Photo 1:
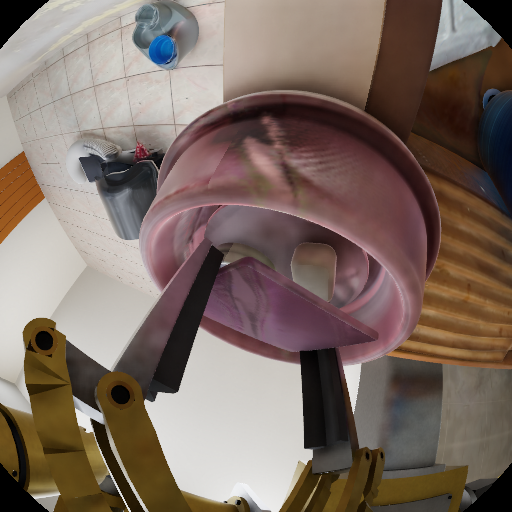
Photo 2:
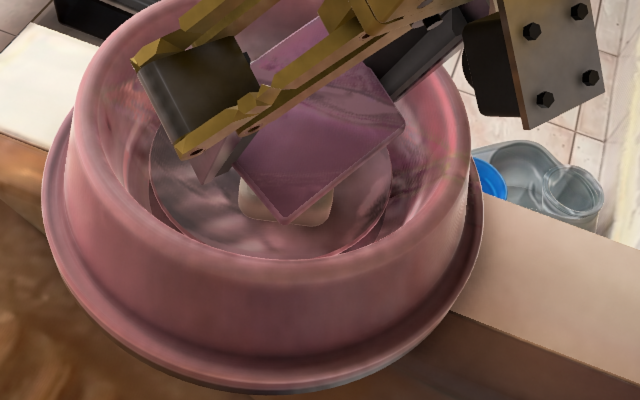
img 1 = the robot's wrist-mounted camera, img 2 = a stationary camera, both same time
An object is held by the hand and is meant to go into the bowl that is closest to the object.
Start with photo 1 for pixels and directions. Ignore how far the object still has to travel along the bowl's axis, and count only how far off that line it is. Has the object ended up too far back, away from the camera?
No

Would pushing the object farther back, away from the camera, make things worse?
No

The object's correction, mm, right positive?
-2 mm

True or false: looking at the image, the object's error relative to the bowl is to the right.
True

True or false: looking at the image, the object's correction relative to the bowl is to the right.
False
